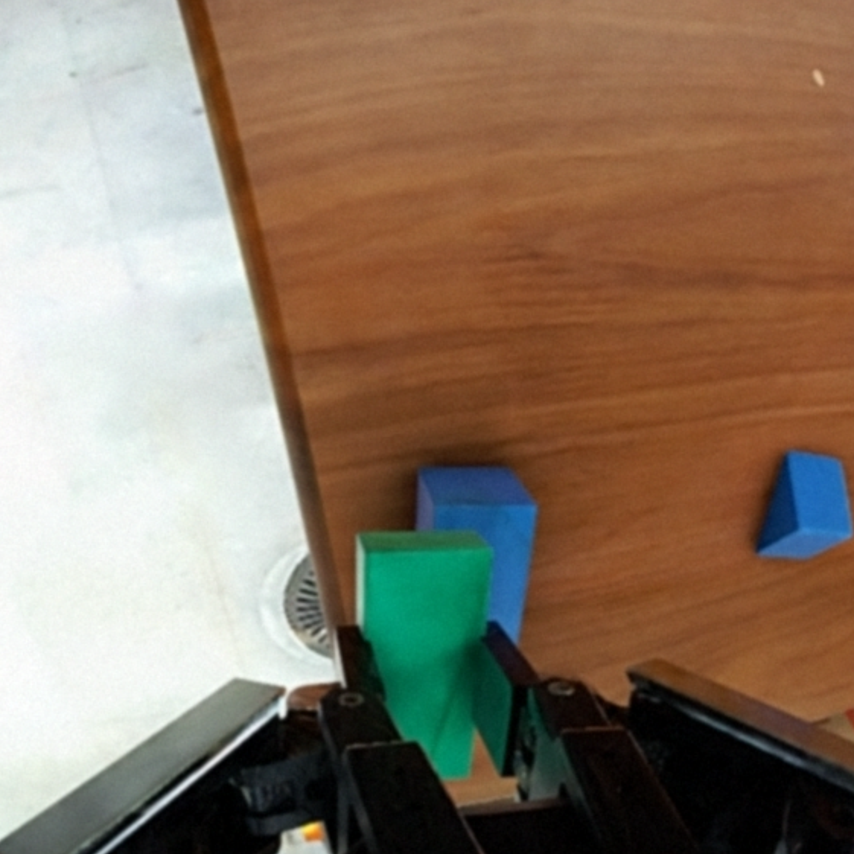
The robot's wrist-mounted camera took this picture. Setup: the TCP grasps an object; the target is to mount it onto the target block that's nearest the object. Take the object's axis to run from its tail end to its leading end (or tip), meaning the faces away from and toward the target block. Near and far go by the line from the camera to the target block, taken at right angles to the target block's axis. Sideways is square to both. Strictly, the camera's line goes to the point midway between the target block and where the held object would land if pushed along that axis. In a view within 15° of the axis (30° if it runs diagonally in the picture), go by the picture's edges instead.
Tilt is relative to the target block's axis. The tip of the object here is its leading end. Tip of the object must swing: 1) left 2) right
2
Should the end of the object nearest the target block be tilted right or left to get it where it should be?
right
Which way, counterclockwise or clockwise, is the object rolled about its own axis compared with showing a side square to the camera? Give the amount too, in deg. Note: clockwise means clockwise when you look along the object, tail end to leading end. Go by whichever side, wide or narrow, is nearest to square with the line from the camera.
22 degrees clockwise
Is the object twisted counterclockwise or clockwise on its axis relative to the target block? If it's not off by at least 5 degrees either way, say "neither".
neither
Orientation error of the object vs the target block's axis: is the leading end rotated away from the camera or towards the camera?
away
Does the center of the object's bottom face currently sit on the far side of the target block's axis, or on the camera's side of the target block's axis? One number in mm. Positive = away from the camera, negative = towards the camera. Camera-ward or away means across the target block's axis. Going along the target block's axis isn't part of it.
-12.9
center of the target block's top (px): (477, 600)
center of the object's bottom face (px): (411, 647)
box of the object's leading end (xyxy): [352, 528, 475, 751]
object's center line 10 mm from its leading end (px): (419, 666)
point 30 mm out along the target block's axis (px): (501, 661)
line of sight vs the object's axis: 28 degrees
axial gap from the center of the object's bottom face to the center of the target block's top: 30.0 mm
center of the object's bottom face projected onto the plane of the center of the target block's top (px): (397, 586)
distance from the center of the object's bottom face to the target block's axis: 24.2 mm
